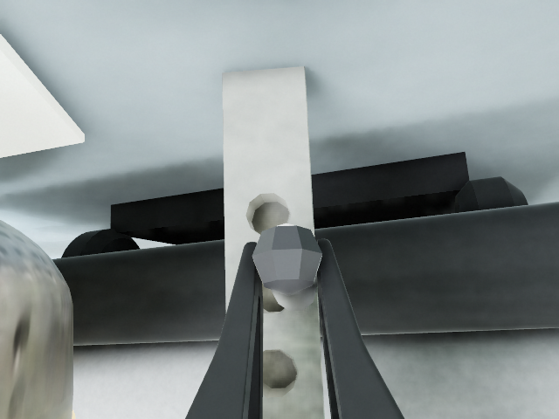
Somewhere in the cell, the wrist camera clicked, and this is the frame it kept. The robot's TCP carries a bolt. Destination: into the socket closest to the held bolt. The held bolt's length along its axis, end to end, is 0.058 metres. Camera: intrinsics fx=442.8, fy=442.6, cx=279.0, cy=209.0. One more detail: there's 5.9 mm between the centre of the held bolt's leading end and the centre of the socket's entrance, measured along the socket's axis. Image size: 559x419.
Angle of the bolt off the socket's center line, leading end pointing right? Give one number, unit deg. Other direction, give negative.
0
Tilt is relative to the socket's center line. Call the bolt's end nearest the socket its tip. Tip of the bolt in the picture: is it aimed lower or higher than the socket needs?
lower
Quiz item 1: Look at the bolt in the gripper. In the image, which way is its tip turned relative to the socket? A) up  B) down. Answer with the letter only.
B
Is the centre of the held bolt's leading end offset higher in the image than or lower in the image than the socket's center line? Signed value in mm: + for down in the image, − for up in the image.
-0.2
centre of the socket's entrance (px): [270, 290]
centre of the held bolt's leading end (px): [295, 290]
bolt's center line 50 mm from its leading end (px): [288, 257]
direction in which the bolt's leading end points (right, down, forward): [0.07, 0.35, 0.94]
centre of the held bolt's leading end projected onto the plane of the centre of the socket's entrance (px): [295, 290]
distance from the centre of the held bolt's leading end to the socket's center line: 9.8 mm
